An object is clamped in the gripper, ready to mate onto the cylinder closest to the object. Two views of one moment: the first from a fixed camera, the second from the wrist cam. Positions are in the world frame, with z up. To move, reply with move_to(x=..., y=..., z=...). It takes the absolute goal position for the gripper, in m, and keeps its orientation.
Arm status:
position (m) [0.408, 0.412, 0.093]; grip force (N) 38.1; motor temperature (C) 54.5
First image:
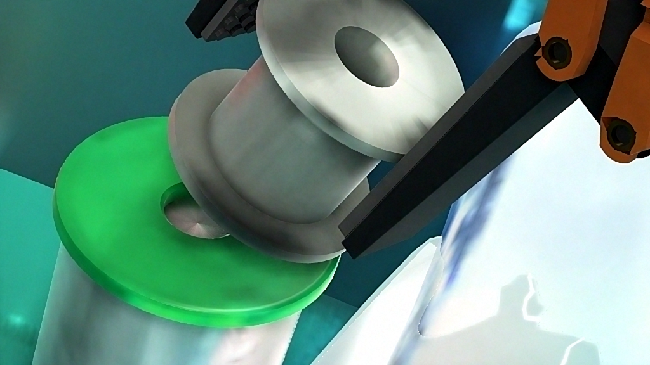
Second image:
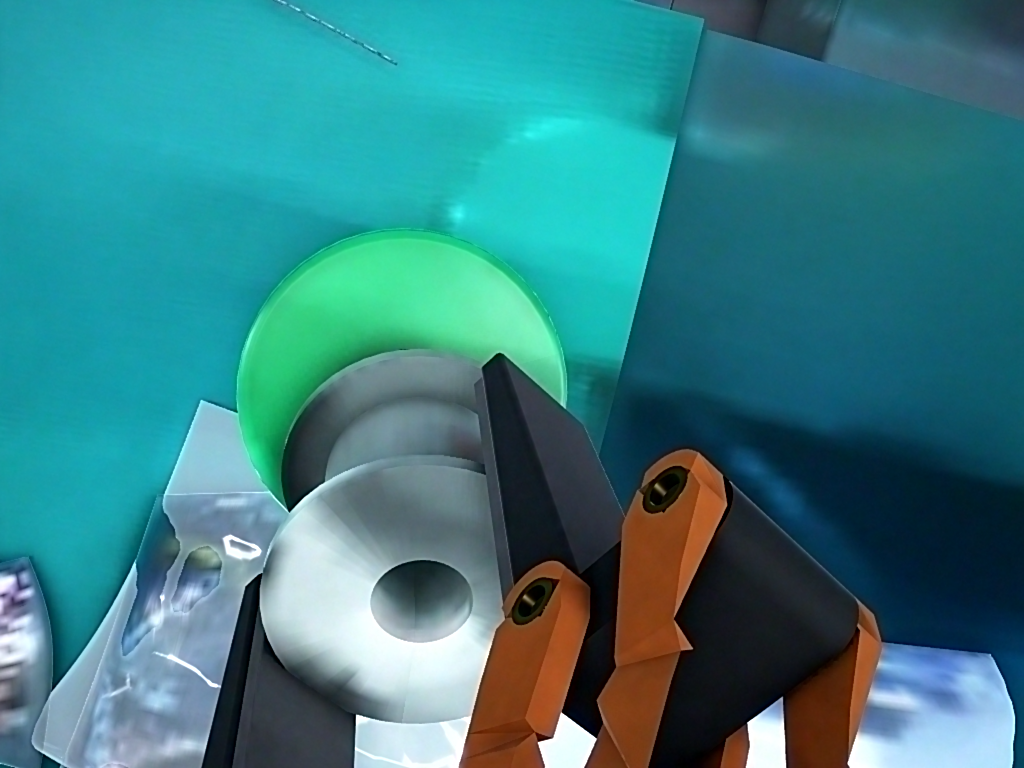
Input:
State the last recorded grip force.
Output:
38.1 N
